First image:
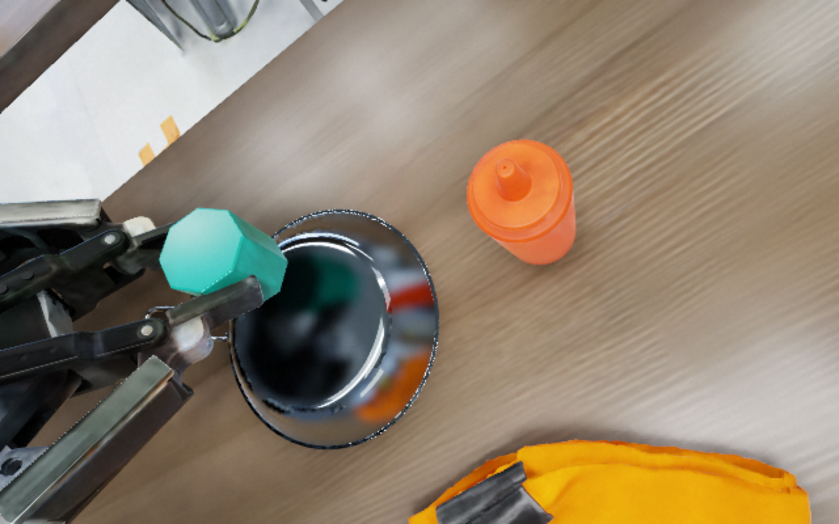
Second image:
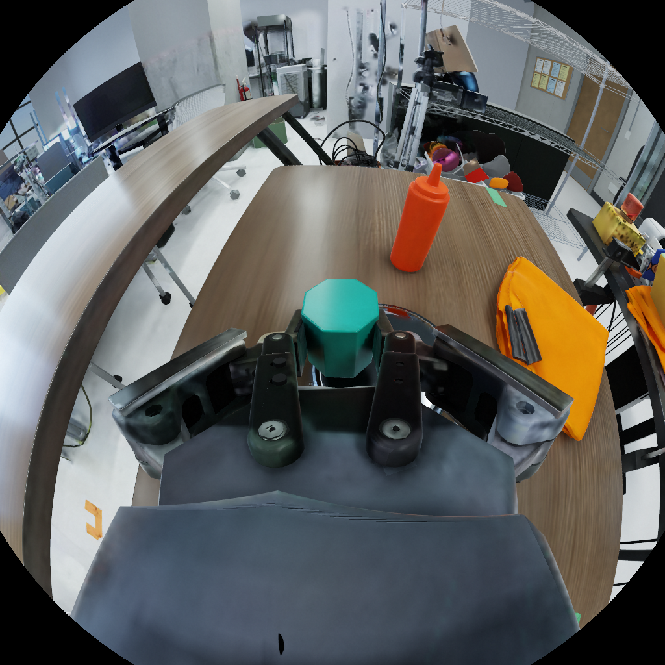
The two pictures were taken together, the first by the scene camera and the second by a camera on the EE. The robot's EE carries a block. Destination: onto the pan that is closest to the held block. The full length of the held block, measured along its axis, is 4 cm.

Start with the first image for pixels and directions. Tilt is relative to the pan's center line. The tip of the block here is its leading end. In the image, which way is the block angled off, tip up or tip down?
Tip down

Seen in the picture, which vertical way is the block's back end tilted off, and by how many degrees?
Up, 7°

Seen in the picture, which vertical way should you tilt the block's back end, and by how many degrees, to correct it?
Down, 7°

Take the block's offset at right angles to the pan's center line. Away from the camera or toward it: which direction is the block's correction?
Toward the camera.

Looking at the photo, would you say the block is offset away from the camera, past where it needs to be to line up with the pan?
Yes

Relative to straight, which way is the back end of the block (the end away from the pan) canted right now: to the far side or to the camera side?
Camera side

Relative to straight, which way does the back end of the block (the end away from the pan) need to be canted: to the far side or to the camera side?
Far side

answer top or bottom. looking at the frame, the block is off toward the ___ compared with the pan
top
